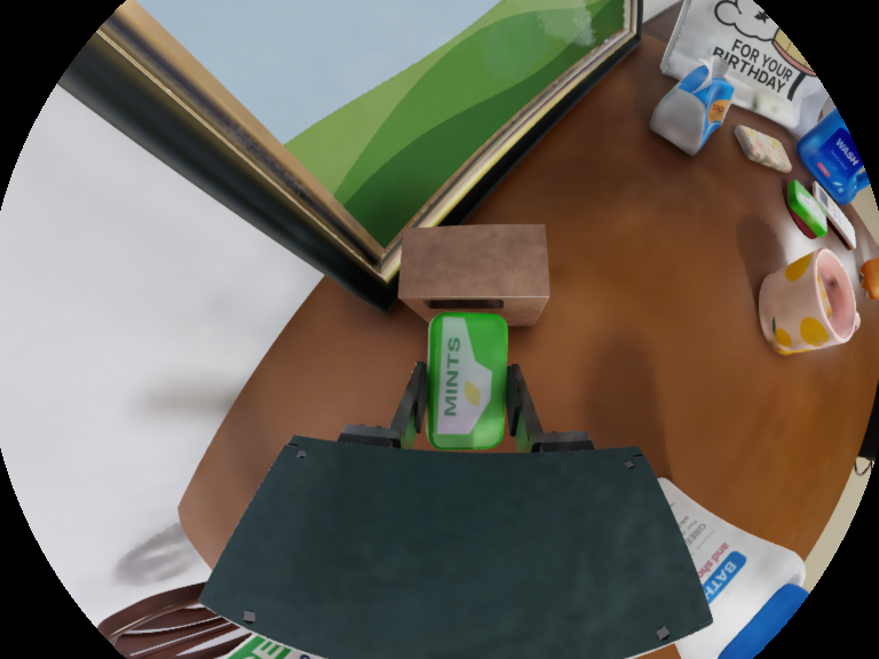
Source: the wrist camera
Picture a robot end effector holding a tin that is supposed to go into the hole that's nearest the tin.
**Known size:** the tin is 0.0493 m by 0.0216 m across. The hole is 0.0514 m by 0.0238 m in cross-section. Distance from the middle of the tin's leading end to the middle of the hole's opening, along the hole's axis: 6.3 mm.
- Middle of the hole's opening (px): (464, 304)
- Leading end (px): (468, 313)
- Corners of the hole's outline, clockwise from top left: (421, 300), (503, 299), (503, 308), (429, 308)
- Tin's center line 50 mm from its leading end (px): (465, 390)
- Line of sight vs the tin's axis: 85°
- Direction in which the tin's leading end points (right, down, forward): [0.03, -1.00, 0.04]
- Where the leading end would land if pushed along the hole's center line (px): (468, 304)
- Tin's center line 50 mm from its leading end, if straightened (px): (465, 391)
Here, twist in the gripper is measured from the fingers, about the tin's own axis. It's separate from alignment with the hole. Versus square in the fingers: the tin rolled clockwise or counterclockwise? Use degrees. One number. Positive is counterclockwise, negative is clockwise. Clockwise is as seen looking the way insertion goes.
-12
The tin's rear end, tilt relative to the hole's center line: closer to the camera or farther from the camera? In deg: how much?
Farther, 7°
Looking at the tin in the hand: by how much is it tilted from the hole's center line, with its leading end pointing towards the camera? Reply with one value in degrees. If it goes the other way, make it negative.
7
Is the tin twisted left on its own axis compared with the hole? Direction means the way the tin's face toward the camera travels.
No
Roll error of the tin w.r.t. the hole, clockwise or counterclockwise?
Clockwise
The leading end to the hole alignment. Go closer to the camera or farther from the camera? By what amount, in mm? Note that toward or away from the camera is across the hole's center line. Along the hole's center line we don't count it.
Unclear from this view: somewhere between 4 mm closer and 9 mm farther. I'd look again from closer, or from another side.
